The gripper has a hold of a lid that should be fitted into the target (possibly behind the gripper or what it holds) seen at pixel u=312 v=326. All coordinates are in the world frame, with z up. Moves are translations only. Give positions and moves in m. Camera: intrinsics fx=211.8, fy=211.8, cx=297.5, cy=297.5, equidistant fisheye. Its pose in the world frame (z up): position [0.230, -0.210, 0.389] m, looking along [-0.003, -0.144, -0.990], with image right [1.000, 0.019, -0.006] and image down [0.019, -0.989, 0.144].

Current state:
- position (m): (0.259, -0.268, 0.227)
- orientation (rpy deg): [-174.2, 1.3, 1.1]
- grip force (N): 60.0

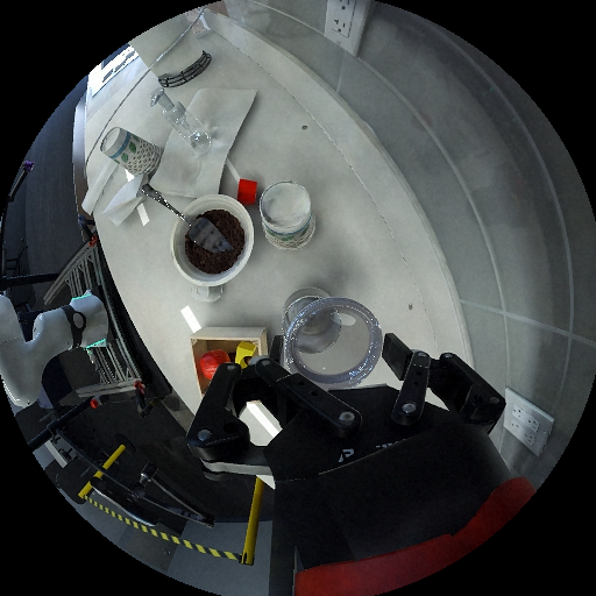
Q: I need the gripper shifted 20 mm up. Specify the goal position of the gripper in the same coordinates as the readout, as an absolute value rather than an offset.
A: (0.259, -0.268, 0.247)
